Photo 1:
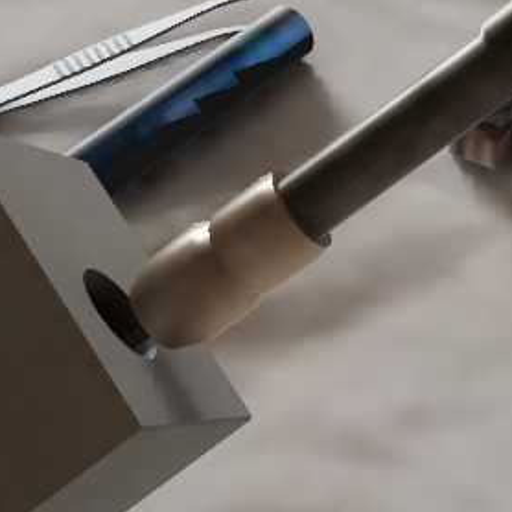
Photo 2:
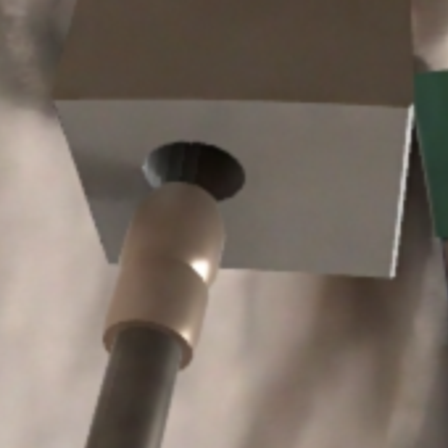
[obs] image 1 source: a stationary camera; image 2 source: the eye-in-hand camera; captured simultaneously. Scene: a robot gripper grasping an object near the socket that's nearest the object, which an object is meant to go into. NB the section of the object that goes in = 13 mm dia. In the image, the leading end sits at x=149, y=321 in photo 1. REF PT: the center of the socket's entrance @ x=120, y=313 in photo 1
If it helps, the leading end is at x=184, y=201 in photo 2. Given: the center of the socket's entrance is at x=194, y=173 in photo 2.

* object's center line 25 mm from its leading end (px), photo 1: x=297, y=211
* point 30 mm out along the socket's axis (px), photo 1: x=307, y=170
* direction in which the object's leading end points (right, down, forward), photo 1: [-0.78, 0.57, 0.27]
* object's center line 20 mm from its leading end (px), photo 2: x=156, y=312
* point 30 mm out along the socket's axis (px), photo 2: x=165, y=368
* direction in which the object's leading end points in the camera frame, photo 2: [0.19, -0.87, 0.46]
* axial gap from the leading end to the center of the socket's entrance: 1.0 mm
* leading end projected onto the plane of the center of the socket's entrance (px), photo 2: x=185, y=195
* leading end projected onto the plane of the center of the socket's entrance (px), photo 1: x=143, y=325
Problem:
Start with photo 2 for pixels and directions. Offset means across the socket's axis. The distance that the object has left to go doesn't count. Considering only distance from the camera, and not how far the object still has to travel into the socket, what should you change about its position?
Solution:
Move it closer to the camera
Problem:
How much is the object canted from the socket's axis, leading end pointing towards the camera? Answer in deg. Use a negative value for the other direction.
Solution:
-7
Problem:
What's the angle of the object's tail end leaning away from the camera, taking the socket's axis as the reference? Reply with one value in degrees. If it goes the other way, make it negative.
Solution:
-7
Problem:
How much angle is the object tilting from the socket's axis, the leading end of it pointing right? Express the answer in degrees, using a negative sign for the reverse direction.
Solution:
4
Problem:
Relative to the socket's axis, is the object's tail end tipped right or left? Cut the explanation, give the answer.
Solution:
left
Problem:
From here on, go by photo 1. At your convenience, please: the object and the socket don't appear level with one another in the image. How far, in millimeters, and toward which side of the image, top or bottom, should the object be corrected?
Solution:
Toward the top, 3.1 mm
